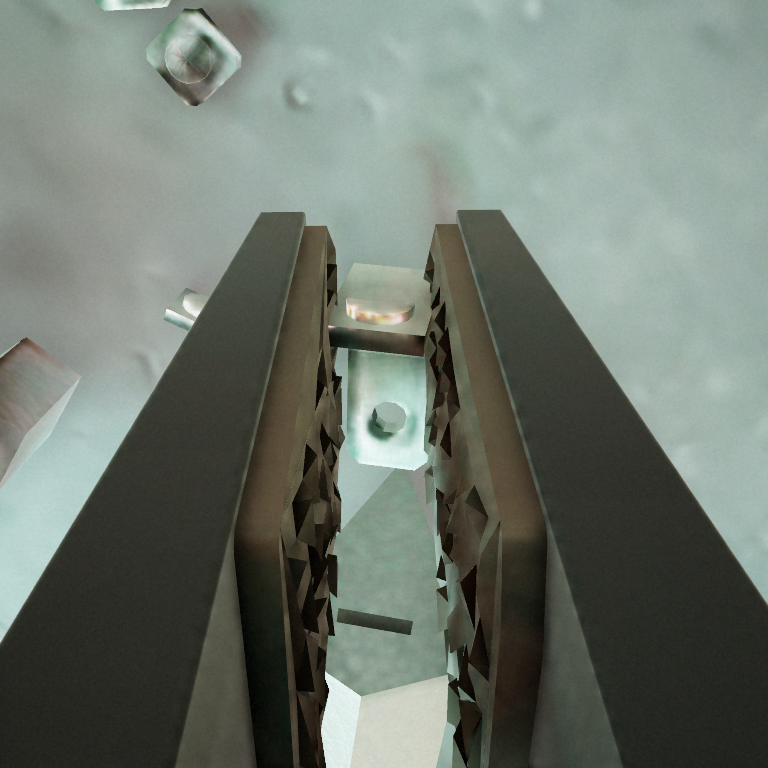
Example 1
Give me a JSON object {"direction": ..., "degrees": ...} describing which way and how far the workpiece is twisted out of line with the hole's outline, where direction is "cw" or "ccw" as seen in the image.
{"direction": "cw", "degrees": 3}
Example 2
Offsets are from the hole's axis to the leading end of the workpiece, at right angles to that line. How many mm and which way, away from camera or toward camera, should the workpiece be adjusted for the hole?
3 mm away from the camera.
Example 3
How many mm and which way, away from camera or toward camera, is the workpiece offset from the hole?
3 mm toward the camera.
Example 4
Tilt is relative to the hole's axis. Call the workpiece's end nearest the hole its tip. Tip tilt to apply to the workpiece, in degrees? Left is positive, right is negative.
+5°
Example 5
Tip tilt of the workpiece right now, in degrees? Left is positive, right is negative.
-5°
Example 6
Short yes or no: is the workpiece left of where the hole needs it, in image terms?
Yes
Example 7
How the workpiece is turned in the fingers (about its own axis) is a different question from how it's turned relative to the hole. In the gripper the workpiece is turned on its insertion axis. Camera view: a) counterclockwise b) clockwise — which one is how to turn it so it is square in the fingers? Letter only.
a
